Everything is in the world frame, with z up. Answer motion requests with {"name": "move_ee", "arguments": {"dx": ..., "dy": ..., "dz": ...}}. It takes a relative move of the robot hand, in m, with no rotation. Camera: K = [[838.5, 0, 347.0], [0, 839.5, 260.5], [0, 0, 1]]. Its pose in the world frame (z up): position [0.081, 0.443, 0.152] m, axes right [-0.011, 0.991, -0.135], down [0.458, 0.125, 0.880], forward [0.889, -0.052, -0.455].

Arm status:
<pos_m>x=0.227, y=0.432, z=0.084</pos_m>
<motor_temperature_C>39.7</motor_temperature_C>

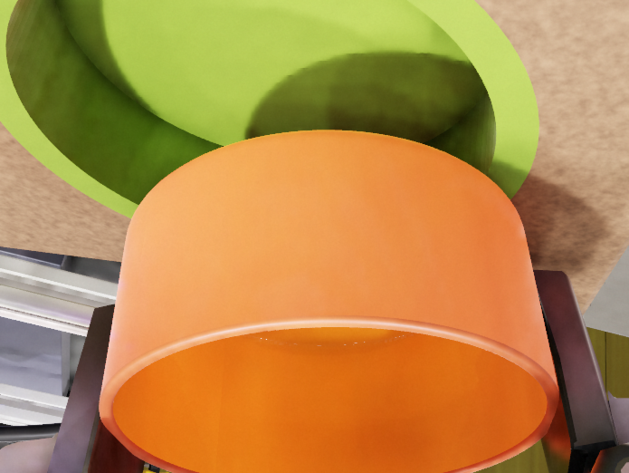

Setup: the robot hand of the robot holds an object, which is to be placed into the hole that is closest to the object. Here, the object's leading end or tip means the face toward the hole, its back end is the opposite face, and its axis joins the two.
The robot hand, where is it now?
x=0.227, y=0.432, z=0.084
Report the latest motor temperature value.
39.7 C
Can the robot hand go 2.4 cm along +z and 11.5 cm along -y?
{"name": "move_ee", "arguments": {"dx": 0.000, "dy": -0.115, "dz": 0.024}}
